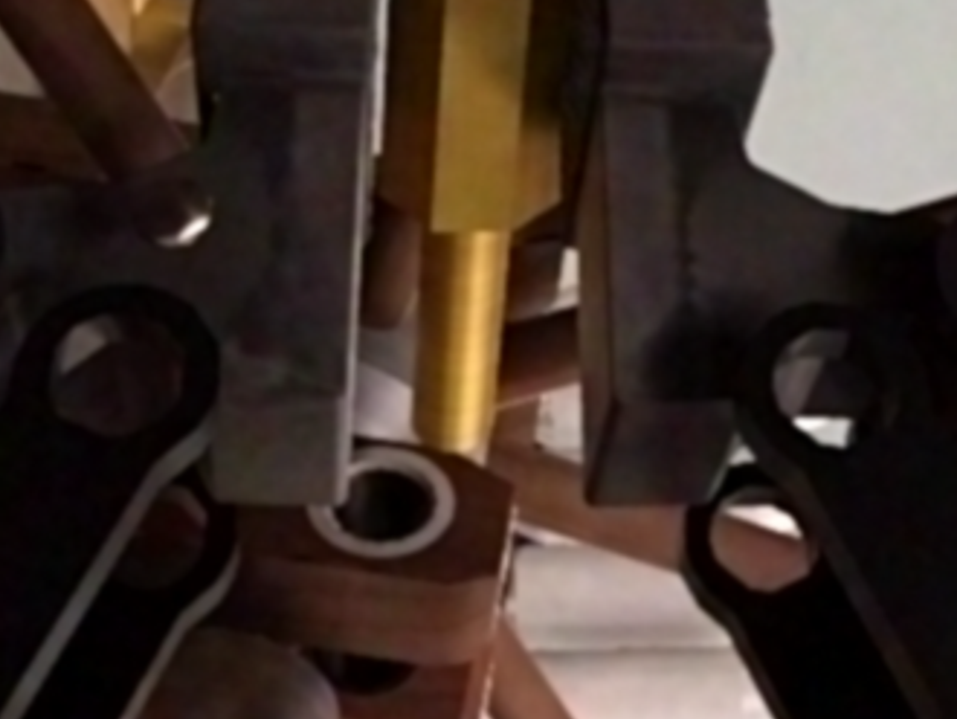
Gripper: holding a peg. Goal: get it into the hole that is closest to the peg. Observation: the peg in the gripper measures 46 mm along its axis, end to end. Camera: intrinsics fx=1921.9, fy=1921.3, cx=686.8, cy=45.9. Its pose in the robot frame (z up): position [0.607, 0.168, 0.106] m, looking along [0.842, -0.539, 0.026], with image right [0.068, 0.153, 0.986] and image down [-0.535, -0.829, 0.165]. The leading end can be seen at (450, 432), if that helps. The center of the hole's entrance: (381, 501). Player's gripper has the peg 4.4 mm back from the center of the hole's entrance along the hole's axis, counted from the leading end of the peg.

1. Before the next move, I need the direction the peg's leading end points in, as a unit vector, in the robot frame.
[0.02, -1.00, 0.03]
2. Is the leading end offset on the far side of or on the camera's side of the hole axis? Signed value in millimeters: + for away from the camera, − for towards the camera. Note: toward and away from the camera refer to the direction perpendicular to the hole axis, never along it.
2
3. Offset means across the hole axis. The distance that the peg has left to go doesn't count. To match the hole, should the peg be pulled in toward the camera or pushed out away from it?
Pulled in
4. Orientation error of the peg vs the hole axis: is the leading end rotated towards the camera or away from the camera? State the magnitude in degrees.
Away, 1°
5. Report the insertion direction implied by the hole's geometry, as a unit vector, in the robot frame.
[0.00, -1.00, 0.03]
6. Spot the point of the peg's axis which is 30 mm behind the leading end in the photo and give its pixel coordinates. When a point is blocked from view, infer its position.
(480, 30)
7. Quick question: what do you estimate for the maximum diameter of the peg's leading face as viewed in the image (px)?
81 px
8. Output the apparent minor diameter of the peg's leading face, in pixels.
59 px
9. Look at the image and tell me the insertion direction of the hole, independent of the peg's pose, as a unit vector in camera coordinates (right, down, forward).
[-0.12, 0.83, 0.54]
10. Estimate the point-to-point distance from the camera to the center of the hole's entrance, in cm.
12.4 cm
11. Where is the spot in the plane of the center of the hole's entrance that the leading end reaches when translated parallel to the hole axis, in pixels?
(446, 482)
